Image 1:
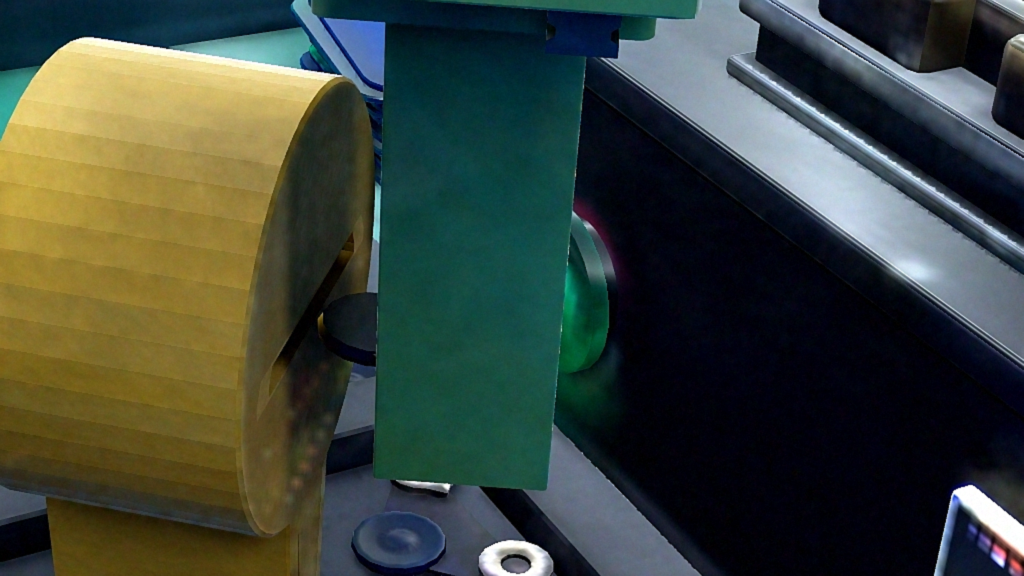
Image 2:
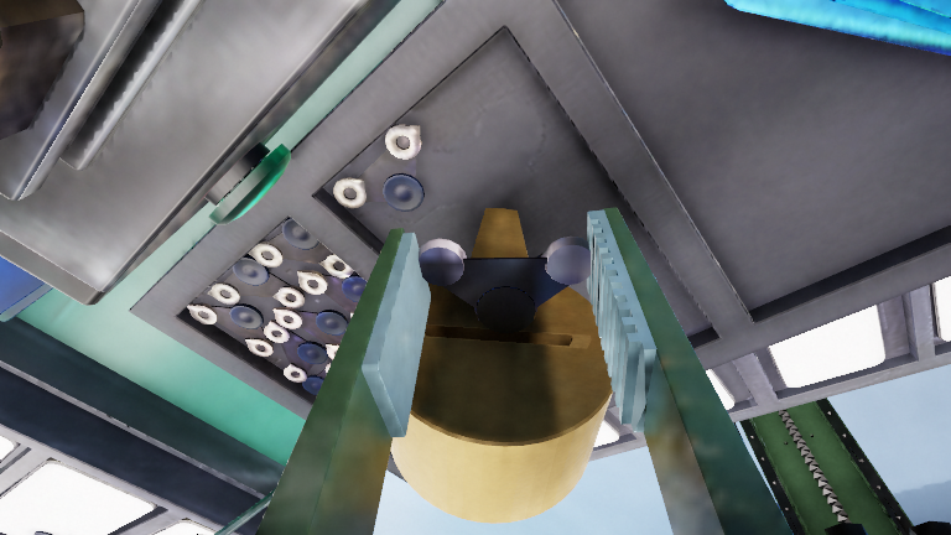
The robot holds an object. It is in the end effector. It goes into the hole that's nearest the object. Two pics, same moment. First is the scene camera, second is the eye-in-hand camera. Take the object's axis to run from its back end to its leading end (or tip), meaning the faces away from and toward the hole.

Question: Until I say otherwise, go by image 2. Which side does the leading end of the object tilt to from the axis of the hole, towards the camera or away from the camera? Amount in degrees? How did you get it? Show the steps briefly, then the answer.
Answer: If it were straight, the object would be seen about 45° from end-on
It's seen about 49° from end-on
Its back end leans 49 - 45 = 4° away from the camera, so its leading end points towards the camera
Final answer: Towards, 4°
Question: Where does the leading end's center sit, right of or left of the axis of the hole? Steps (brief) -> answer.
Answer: Leading end at (506, 332), hole at (497, 335)
Gap along the axis ≈ 1.3 mm
Pushed straight in, it lands at (505, 335)
Its miss has a component of 8.3 px right
Scale that way ≈ 3.4 px/mm
Offset = 8.3 / 3.4 = 2.4 mm
Final answer: Right
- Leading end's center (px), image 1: (317, 317)
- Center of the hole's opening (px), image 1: (314, 307)
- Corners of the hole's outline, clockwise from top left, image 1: (354, 227), (354, 252), (268, 398), (269, 371)
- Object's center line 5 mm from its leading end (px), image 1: (350, 324)
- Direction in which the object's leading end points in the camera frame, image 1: [-0.98, -0.19, 0.03]
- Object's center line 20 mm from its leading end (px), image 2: (505, 275)
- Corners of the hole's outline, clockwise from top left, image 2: (424, 324), (571, 335), (573, 346), (421, 335)
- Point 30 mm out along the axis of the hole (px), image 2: (505, 252)
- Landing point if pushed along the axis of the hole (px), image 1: (309, 316)
